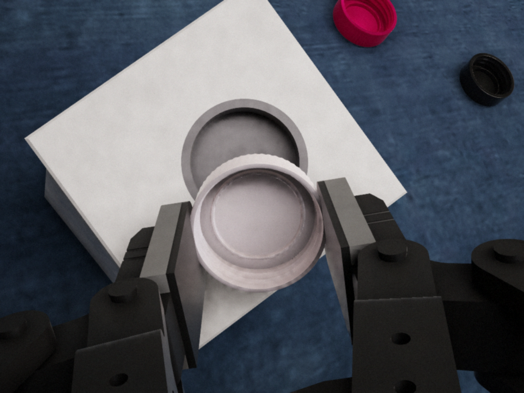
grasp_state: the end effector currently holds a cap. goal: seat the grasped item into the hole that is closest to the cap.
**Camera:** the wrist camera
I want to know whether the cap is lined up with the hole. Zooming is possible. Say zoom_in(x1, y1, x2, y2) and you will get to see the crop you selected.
zoom_in(100, 73, 420, 393)
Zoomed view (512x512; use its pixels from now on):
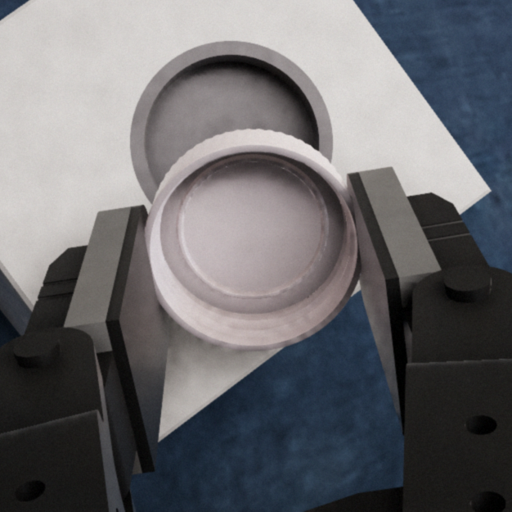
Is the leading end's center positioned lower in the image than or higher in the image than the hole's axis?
Lower
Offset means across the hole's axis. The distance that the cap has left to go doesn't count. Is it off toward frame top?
No
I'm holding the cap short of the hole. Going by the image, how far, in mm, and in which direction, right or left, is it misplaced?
1 mm, right
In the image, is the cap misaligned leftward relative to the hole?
No
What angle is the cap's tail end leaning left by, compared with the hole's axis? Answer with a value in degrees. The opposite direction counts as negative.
3
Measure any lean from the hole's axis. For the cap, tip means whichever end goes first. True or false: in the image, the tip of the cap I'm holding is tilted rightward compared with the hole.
True
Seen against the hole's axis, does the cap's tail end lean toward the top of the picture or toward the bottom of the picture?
Down
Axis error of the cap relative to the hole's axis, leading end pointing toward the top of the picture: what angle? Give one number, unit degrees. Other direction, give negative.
21
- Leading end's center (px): [252, 225]
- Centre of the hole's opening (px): [232, 141]
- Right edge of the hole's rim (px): [319, 142]
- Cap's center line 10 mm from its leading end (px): [253, 248]
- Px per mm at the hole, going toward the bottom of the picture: 5.3
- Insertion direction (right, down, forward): [-0.08, 0.04, 1.00]
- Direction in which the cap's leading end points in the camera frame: [-0.03, -0.31, 0.95]
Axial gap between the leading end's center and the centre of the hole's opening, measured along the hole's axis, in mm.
Unclear from nearly end-on: probably 20 to 40 mm. A look from the side would settle it.
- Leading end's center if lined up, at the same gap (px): [243, 123]
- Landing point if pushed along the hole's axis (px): [239, 227]
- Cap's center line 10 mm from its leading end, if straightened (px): [257, 224]
